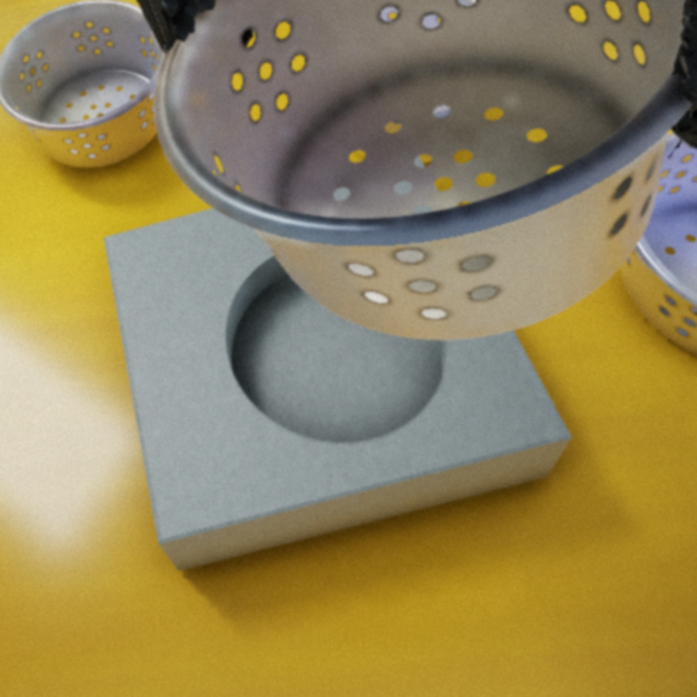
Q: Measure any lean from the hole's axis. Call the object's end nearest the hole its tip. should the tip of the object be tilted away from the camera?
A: yes

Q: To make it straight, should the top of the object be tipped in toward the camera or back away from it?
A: It should be tipped 4 degrees in toward the camera.

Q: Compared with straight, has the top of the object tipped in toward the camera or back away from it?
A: It has tipped 4 degrees back away from the camera.

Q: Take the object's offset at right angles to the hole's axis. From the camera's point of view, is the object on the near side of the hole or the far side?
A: The near side.

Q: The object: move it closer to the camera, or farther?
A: Farther

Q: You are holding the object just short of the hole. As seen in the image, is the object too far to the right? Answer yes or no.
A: Yes

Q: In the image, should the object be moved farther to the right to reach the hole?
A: No

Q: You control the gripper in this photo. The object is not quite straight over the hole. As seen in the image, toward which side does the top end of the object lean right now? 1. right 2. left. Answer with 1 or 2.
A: 2
